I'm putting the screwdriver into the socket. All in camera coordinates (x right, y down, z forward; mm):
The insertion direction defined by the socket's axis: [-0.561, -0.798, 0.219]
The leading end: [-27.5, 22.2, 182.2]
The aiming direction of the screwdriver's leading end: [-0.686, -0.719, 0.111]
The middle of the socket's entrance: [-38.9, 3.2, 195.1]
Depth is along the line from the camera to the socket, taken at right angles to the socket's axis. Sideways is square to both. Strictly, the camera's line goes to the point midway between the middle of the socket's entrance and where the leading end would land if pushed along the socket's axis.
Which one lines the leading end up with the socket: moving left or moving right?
right

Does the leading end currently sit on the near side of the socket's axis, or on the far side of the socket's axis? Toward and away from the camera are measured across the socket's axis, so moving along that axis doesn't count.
near side

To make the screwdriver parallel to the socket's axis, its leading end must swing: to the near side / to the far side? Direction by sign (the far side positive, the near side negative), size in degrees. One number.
5

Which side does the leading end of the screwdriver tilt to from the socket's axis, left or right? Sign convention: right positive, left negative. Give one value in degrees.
-10
